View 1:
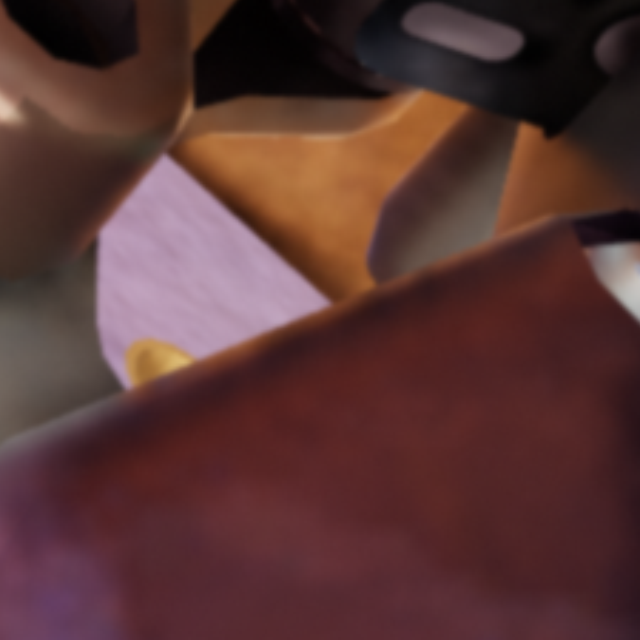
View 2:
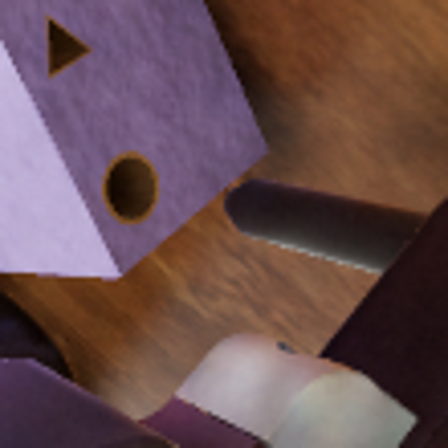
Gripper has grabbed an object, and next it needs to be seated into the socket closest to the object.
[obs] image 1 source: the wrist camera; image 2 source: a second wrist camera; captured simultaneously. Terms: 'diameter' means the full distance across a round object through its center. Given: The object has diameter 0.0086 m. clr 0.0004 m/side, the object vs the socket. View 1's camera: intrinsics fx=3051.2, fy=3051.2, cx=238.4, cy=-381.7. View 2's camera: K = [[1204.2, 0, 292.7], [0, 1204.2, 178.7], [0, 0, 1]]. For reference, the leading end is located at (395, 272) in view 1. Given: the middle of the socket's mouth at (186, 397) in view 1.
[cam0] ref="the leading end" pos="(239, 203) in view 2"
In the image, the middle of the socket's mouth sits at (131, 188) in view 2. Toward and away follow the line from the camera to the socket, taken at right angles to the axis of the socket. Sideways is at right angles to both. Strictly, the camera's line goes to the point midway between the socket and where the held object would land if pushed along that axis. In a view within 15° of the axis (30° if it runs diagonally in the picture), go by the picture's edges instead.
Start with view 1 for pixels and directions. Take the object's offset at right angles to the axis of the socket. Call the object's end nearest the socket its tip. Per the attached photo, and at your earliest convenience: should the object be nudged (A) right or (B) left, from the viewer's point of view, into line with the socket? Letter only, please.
B

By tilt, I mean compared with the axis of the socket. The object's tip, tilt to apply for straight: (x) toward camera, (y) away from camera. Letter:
x

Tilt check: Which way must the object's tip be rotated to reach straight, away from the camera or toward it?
The tip must be rotated 15° toward the camera.

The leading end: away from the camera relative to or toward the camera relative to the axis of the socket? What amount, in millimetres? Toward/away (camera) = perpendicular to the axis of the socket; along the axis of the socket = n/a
Away, 5 mm

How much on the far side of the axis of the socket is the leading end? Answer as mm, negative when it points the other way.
5
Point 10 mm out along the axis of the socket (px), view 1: (267, 305)
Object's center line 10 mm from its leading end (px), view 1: (469, 192)
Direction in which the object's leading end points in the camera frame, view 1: [-0.51, 0.69, 0.52]
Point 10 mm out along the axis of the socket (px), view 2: (174, 187)
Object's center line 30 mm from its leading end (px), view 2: (361, 233)
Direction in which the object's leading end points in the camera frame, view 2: [-0.55, -0.11, 0.83]
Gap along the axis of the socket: 17 mm
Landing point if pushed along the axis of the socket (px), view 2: (164, 204)
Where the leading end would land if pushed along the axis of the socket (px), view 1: (258, 425)

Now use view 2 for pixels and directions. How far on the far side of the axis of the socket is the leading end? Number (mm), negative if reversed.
7
